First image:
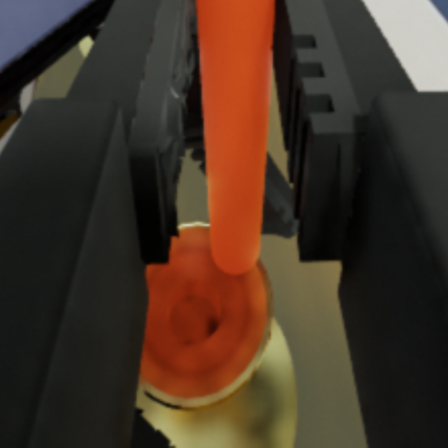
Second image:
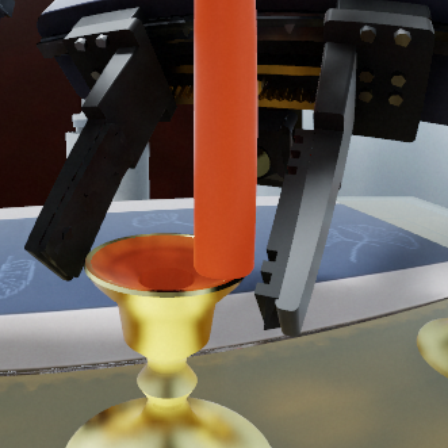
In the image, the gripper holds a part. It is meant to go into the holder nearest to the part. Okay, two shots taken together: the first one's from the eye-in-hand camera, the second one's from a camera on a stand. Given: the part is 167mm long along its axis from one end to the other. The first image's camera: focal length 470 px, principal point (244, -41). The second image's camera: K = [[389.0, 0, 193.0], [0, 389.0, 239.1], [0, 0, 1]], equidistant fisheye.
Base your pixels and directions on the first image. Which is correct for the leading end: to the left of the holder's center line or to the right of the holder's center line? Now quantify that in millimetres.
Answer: Right, 7.7 mm

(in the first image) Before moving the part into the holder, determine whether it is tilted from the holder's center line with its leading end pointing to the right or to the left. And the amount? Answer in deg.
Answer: Right, 4 degrees

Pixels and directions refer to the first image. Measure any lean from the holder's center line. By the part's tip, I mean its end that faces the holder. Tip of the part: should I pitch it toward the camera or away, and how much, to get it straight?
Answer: Toward, 2°

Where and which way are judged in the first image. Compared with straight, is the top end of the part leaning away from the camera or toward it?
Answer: Toward

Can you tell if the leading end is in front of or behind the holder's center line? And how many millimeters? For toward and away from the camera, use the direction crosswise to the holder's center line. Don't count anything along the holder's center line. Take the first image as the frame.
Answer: Behind, 11.7 mm

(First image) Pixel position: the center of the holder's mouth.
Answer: (195, 301)

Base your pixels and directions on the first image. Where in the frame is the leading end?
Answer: (235, 249)

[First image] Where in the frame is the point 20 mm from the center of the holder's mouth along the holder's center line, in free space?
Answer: (198, 261)

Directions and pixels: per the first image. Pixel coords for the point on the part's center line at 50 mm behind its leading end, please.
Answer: (236, 126)

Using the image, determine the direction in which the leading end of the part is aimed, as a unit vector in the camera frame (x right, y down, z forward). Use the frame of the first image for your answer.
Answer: [-0.01, 0.80, 0.59]

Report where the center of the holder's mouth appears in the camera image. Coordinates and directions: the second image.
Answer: (166, 257)

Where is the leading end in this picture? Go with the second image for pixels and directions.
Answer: (223, 270)

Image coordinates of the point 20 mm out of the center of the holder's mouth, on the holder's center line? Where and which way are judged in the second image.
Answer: (167, 162)

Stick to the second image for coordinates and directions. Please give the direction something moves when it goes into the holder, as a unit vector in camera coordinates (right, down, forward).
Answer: [-0.03, 0.95, 0.31]

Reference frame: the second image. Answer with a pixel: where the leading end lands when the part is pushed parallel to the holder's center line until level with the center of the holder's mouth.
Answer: (223, 273)

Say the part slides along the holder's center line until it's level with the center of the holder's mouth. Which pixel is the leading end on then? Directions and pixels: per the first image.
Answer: (235, 250)
